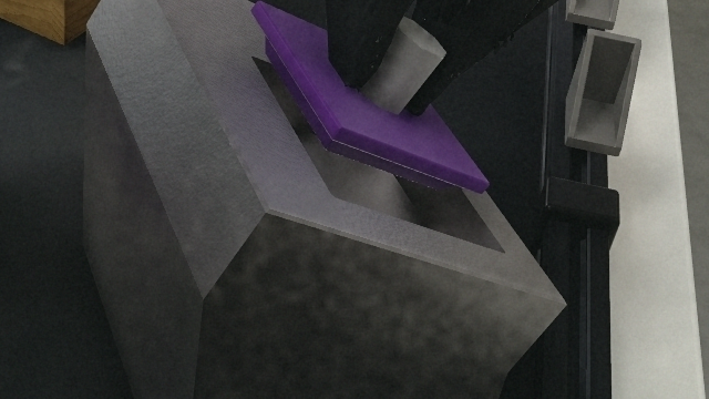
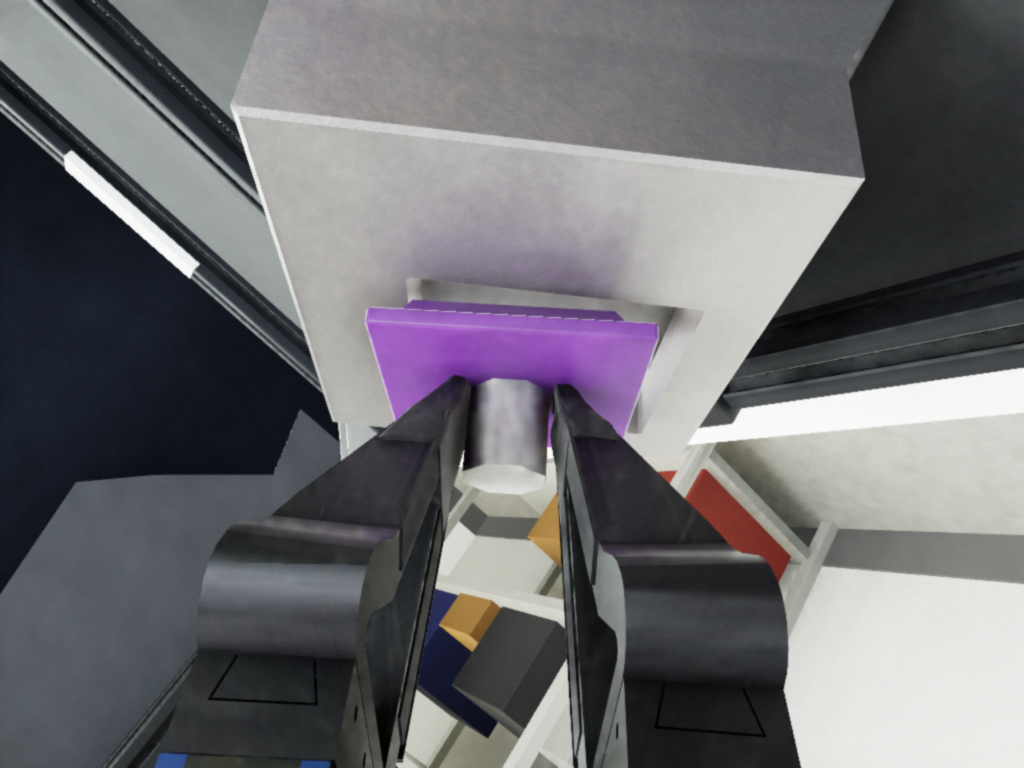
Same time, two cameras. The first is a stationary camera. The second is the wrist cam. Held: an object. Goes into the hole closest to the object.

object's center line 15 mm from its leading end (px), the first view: (387, 76)
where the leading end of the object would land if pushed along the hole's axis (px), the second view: (513, 346)

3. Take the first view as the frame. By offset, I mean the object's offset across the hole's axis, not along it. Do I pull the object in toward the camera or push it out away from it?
Pull it in toward the camera, 1 mm.
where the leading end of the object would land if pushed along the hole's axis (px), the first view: (346, 128)
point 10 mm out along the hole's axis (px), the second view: (537, 407)
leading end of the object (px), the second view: (512, 355)
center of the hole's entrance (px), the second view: (541, 367)

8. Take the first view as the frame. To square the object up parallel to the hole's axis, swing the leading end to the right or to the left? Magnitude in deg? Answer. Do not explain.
1.8° right

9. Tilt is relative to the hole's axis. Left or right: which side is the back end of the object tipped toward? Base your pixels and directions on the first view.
Right
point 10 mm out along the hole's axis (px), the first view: (400, 123)

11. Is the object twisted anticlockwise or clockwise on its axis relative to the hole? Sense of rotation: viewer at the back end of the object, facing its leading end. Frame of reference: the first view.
anticlockwise

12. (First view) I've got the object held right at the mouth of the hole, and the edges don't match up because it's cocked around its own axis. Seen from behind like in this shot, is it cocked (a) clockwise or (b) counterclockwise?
b
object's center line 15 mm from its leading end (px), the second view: (508, 419)
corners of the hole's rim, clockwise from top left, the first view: (250, 55), (413, 120), (506, 254), (332, 196)

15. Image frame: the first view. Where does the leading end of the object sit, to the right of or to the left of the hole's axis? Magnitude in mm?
10 mm left

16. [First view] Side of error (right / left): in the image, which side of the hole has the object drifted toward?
Left
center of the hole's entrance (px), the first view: (377, 154)
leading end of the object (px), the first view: (351, 122)

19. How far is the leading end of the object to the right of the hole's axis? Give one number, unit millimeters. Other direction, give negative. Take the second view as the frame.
-6

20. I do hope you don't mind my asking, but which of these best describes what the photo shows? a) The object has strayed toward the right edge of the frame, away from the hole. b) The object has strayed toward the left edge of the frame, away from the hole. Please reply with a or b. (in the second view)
b
